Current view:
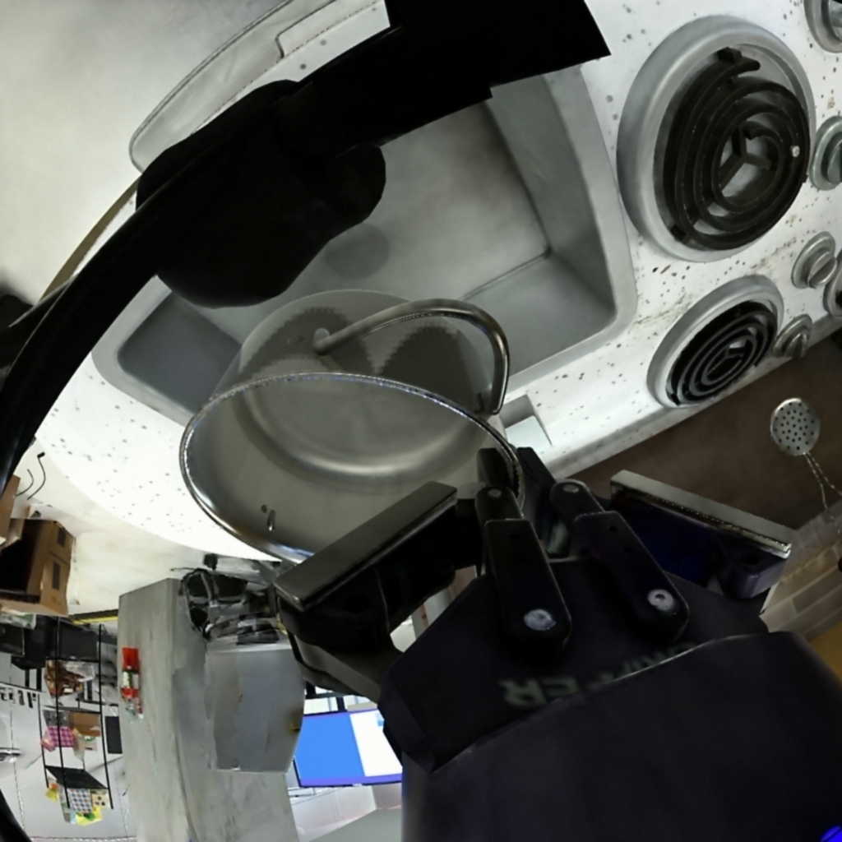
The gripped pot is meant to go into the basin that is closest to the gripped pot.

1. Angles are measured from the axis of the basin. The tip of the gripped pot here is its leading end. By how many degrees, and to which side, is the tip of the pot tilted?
11° to the right
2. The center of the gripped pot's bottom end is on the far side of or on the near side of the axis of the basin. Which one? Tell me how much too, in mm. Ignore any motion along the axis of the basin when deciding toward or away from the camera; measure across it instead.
Far side, 18.2 mm
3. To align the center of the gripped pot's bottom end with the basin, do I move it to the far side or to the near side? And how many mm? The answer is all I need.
Near side, 18.2 mm
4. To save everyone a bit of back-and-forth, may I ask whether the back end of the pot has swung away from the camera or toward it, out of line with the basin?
Toward
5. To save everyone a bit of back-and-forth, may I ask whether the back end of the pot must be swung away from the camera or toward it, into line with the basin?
Away
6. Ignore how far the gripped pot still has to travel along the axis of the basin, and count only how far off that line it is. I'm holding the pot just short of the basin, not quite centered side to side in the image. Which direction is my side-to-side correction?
Rightward.
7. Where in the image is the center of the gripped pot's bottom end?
(362, 393)
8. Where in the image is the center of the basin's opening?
(377, 329)
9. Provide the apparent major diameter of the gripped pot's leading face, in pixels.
220 px
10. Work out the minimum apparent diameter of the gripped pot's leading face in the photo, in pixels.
166 px
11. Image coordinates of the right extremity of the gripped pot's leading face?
(474, 389)
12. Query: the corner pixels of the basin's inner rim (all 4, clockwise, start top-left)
(106, 363), (533, 47), (619, 322), (309, 478)
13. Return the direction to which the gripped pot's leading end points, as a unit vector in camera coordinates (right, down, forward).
[0.00, -0.72, 0.69]
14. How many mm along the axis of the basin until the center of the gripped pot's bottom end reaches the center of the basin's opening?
21.7 mm
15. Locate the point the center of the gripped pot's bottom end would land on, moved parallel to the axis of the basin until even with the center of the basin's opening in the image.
(357, 360)
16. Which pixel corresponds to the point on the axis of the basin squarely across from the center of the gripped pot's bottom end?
(383, 362)
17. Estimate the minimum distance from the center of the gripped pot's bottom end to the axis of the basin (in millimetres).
21.7 mm
